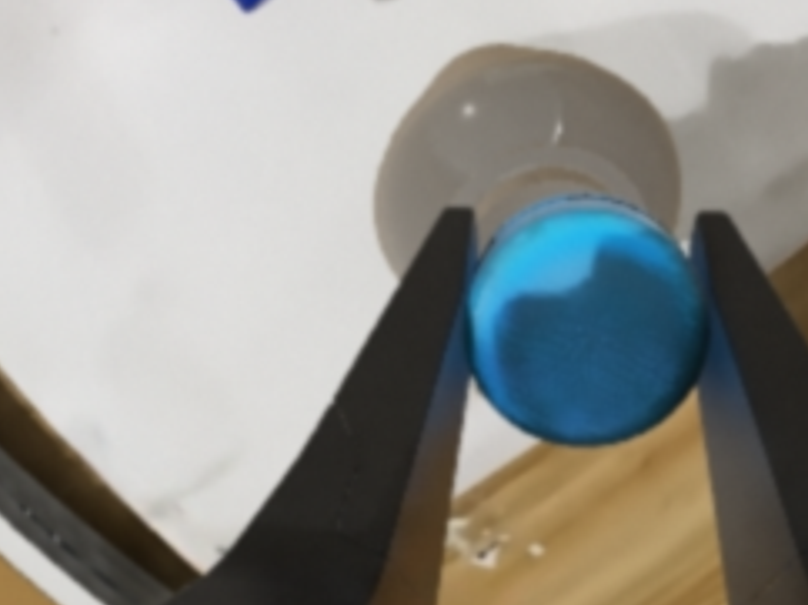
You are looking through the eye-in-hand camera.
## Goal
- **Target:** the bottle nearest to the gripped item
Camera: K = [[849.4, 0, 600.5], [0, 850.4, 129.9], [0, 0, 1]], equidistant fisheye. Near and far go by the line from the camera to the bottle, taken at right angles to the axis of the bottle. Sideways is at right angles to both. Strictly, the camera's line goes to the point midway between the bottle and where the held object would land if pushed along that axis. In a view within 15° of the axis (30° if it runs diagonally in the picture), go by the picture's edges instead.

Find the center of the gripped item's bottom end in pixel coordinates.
[583, 305]
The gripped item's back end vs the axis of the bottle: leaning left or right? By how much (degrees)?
4 degrees left
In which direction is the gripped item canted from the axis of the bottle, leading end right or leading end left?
Right
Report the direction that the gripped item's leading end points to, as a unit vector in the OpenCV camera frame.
[-0.07, -0.03, 1.00]
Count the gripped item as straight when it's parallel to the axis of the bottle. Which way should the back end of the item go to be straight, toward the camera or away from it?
Away from the camera, by 10°.
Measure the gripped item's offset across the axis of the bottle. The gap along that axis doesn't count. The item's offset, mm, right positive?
1.4 mm
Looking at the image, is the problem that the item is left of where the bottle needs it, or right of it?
It's right of it.
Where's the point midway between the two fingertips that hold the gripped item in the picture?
[570, 230]
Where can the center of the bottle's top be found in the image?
[553, 266]
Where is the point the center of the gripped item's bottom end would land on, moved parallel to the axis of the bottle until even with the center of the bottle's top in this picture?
[575, 289]
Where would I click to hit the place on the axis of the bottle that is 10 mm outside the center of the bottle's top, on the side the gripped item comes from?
[564, 290]
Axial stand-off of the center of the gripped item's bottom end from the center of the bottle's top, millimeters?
6.8 mm
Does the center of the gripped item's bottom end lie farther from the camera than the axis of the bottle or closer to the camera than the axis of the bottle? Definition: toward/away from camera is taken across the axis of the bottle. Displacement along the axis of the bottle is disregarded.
Farther
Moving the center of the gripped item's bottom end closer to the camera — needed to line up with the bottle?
Yes
